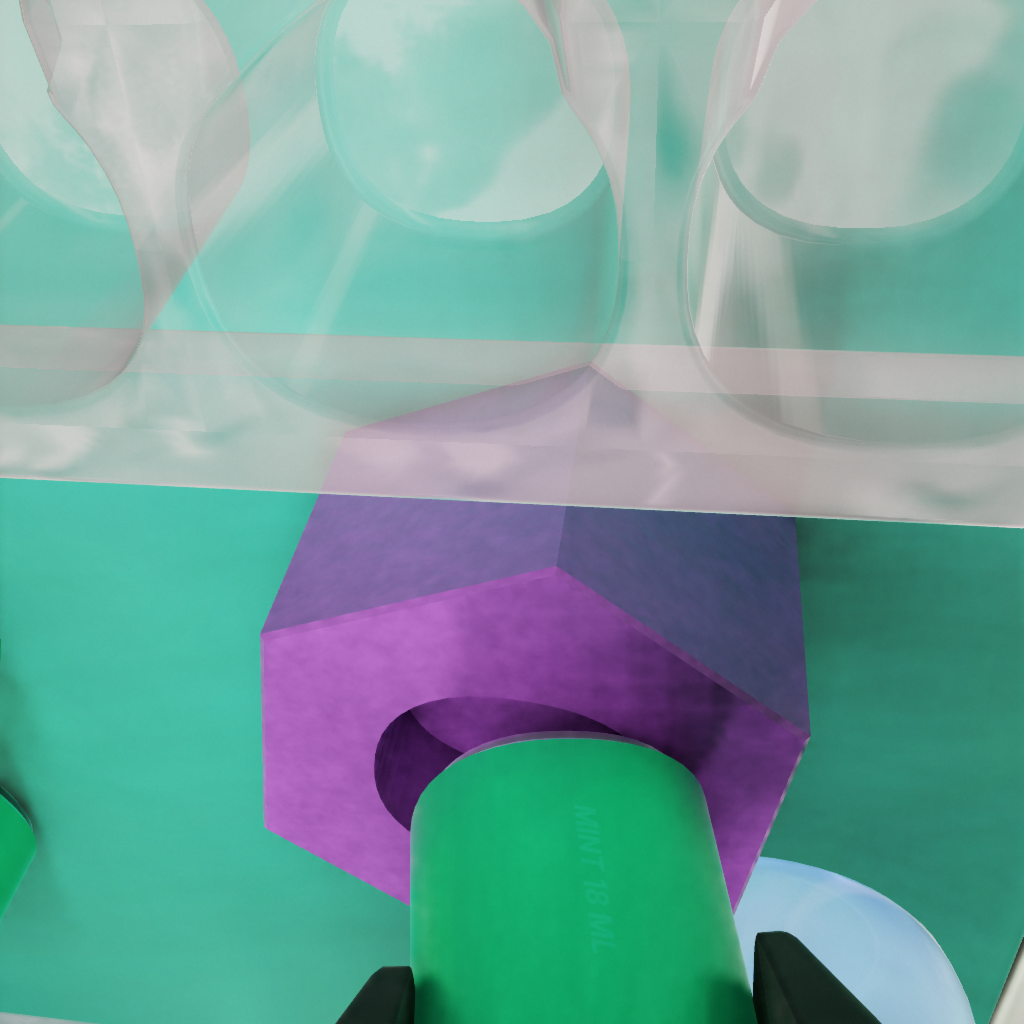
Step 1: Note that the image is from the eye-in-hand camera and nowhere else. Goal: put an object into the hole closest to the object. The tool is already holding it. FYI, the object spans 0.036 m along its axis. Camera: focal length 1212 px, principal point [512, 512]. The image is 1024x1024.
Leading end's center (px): [554, 796]
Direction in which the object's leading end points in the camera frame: [-0.06, -0.62, 0.78]
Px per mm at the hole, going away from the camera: 5.6
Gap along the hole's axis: 3.5 mm
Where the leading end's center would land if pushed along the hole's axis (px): [557, 770]
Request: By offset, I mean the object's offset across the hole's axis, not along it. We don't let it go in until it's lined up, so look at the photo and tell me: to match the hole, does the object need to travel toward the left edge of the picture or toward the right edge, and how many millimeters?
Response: Toward the left edge, 4.5 mm
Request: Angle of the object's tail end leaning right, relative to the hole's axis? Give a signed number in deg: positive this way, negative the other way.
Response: 11
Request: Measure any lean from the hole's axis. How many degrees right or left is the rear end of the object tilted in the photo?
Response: 11° right.
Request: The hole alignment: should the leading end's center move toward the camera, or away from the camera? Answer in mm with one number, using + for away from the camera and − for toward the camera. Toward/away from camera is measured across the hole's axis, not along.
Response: 4.4
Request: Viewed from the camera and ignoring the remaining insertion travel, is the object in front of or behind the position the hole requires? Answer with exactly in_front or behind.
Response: in_front
